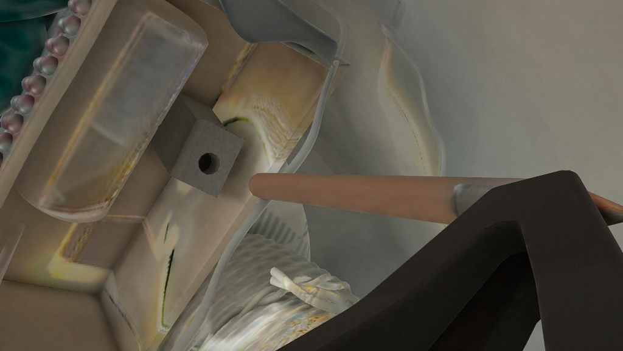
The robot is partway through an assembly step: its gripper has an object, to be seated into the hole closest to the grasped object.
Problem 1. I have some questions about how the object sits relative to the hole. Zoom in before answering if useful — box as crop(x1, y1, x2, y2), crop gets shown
crop(170, 100, 320, 250)
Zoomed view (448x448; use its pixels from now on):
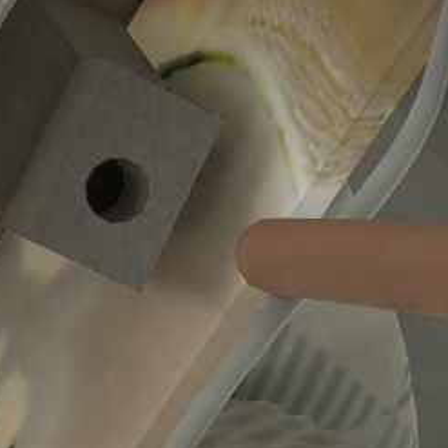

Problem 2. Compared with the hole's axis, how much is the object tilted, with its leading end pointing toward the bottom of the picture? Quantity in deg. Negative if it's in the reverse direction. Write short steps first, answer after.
Leading end at [271, 255]
50 mm back along its center line: [412, 266]
If it were straight, that would be at [418, 308]
The difference has a component of 41.7 px toward the top of the picture
At about 9.67 px/mm, that's 41.7 / 9.67 = 4.3 mm
Its tail end leans asin(4.3 / 50) = 5° that way, so its leading end points toward the bottom of the picture
=> 5

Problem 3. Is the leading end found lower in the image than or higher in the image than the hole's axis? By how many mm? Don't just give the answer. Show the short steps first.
Leading end at [271, 255], hole at [117, 190]
Gap along the axis ≈ 81.1 mm
Pushed straight in, it lands at [120, 200]
Its miss has a component of 10.3 px toward the bottom of the picture
Scale that way ≈ 6.17 px/mm
Offset = 10.3 / 6.17 = 1.7 mm
=> 1.7 mm lower
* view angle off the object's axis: 17°
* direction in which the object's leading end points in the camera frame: [-0.36, -0.01, 0.93]
